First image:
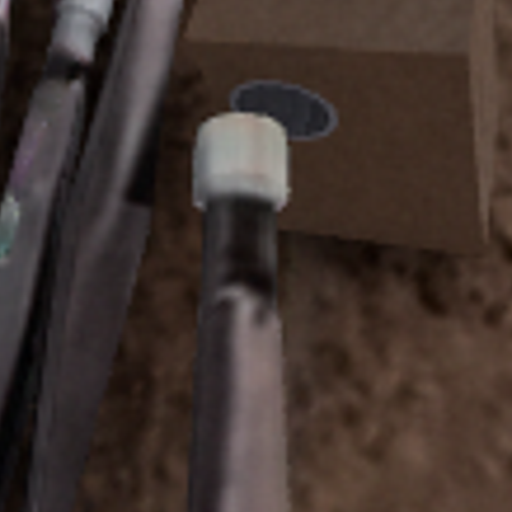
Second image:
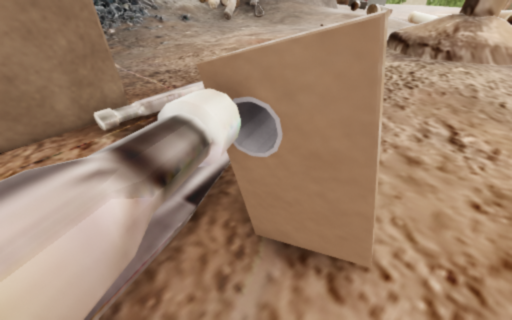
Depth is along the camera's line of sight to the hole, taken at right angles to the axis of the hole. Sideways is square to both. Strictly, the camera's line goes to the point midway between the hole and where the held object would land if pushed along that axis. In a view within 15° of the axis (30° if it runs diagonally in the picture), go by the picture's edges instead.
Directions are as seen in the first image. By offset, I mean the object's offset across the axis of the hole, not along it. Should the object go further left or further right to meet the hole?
right

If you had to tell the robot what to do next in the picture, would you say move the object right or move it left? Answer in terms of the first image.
I'd say move it right.

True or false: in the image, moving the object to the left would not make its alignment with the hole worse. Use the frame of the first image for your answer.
False

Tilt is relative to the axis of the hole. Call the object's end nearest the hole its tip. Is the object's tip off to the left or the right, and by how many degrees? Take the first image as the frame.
The left, 12°

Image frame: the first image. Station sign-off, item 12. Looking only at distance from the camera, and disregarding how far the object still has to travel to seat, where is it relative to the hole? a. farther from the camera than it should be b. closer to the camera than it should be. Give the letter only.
b

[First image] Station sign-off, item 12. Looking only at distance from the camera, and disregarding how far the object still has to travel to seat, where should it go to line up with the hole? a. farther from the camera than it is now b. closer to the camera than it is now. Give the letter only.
a

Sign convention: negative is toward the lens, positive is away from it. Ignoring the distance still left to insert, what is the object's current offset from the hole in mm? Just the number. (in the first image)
-7.9

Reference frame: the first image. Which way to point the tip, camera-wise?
Toward the camera.

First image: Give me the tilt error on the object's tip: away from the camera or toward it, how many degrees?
Away from the camera, 7°

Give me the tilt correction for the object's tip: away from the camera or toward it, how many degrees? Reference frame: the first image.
Toward the camera, 7°
